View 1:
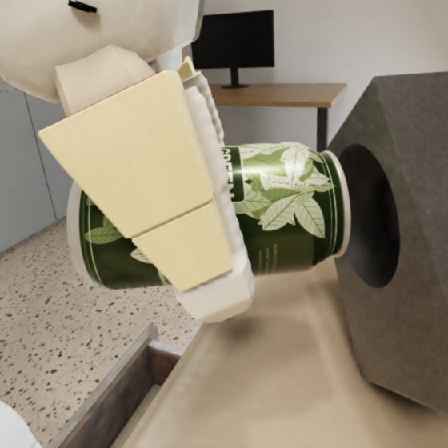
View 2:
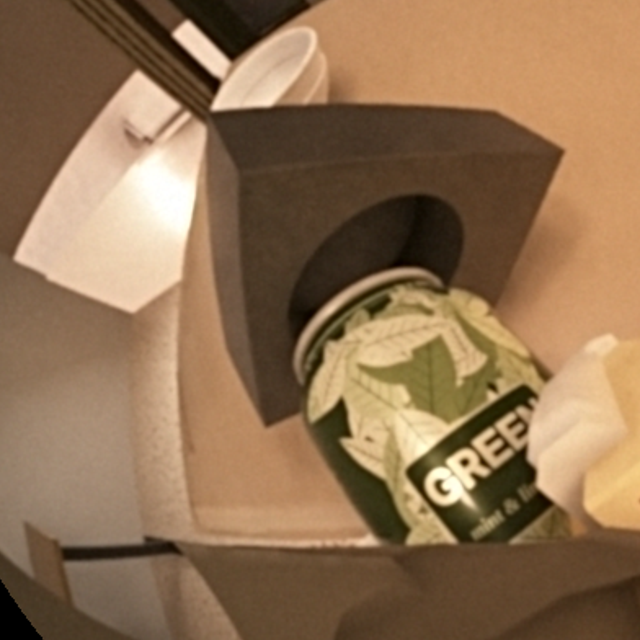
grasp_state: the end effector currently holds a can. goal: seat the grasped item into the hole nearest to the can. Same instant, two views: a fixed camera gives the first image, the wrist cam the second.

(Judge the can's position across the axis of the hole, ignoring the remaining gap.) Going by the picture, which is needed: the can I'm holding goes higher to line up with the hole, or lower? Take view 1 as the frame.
lower
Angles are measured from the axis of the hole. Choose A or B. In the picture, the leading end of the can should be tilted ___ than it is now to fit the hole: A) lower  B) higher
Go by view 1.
B
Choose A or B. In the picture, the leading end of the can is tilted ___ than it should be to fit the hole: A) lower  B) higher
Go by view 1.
A
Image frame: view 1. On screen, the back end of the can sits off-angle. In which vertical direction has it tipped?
Up
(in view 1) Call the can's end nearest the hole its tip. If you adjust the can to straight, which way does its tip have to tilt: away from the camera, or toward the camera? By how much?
Away from the camera, 3 degrees
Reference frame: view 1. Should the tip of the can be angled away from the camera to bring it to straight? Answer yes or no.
yes
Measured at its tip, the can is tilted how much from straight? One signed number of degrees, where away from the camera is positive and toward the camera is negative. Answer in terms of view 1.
-3°
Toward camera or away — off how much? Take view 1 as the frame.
10.8 mm away from the camera.
